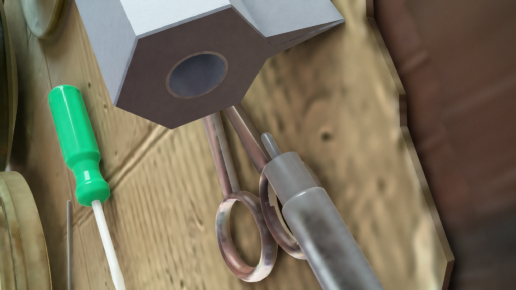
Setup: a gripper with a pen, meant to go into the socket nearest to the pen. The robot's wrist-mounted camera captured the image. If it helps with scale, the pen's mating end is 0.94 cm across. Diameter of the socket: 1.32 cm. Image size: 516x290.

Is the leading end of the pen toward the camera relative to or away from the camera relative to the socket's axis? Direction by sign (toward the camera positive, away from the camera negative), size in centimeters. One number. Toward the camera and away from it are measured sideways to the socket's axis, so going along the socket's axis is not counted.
-0.31
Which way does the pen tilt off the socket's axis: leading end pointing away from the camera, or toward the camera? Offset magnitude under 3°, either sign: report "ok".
ok
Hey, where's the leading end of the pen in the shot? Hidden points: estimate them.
(263, 133)
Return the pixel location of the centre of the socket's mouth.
(197, 76)
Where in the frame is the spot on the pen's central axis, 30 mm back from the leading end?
(337, 262)
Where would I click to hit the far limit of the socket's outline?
(206, 91)
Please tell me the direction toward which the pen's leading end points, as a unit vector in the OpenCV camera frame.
[-0.43, -0.78, 0.45]
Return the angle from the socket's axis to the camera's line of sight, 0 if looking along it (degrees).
52°
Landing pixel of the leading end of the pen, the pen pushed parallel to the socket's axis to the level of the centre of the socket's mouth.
(228, 69)
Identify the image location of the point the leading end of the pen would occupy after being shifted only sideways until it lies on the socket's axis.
(231, 142)
